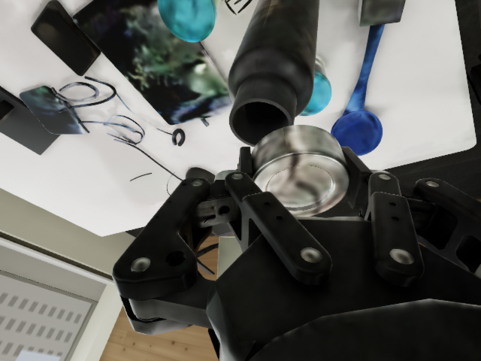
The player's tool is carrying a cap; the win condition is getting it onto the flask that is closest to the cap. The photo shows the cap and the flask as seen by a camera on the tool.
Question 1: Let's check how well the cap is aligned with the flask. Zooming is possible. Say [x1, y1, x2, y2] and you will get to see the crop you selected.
[130, 40, 410, 320]
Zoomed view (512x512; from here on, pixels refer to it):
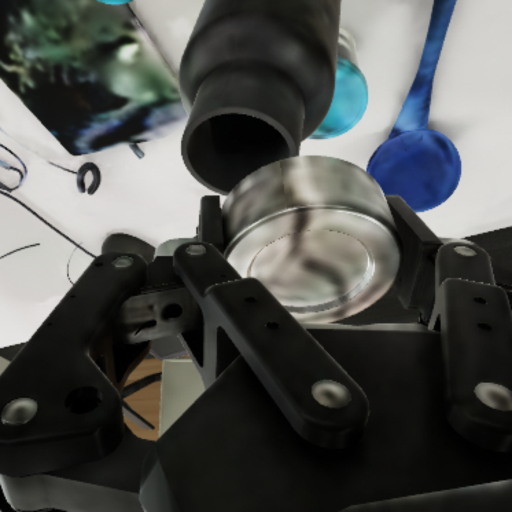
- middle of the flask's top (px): (238, 157)
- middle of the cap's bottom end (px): (299, 223)
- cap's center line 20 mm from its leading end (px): (308, 267)
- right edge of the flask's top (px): (298, 166)
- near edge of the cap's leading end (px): (315, 153)
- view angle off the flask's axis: 42°
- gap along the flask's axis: 37 mm
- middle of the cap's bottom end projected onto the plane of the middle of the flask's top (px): (307, 152)
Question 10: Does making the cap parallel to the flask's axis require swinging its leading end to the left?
no
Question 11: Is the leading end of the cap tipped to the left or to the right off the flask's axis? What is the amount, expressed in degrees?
left, 11°
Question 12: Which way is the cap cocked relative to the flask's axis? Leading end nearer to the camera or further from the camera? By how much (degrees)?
further, 8°
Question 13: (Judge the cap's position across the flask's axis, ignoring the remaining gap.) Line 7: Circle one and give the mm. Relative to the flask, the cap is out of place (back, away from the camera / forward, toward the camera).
Forward, toward the camera, 8 mm
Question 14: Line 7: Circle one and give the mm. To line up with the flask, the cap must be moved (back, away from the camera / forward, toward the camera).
Back, away from the camera, 8 mm
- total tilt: 13°
